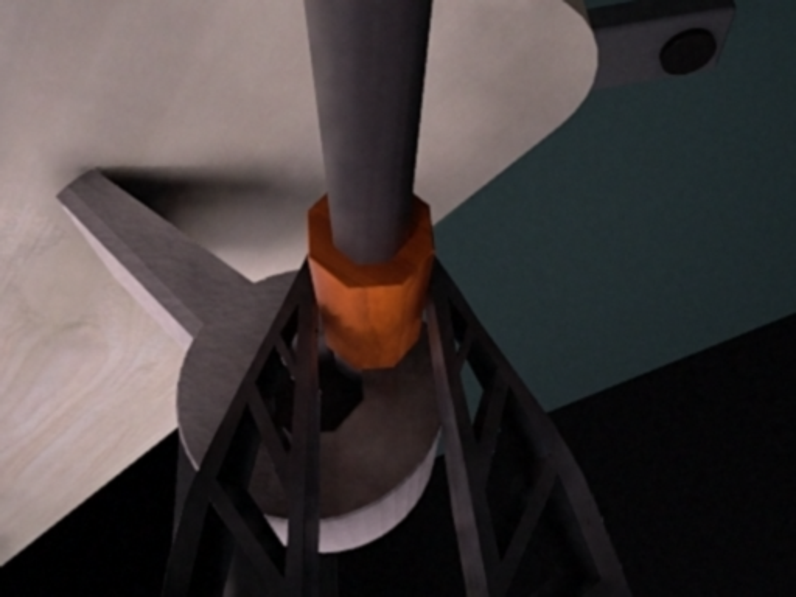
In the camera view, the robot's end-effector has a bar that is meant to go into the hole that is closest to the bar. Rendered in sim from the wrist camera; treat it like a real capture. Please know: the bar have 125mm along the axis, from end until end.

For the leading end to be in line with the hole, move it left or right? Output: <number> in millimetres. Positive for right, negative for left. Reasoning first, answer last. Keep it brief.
Leading end at (371, 324), hole at (311, 383)
Gap along the axis ≈ 8.2 mm
Pushed straight in, it lands at (372, 342)
Its miss has a component of 66.7 px right
Scale that way ≈ 5.14 px/mm
Offset = 66.7 / 5.14 = 13.0 mm
=> -13.0
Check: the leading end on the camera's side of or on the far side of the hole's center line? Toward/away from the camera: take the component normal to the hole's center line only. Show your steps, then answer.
Leading end at (371, 324), hole at (311, 383)
Gap along the axis ≈ 8.2 mm
Pushed straight in, it lands at (372, 342)
Its miss has a component of 29.9 px away from the camera
Scale that way ≈ 4.75 px/mm
Offset = 29.9 / 4.75 = 6.3 mm
=> far side
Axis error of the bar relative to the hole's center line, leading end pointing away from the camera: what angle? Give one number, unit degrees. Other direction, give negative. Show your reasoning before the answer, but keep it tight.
Leading end at (371, 324)
50 mm back along its center line: (369, 187)
If it were straight, that would be at (360, 152)
The difference has a component of 34.3 px towards the camera
At about 6.62 px/mm, that's 34.3 / 6.62 = 5.2 mm
Its rear end leans asin(5.2 / 50) = 6° that way, so its leading end points away from the camera
=> 6
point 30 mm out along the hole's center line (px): (291, 315)
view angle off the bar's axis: 19°
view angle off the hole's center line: 21°
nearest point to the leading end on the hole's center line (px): (307, 367)
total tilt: 6°
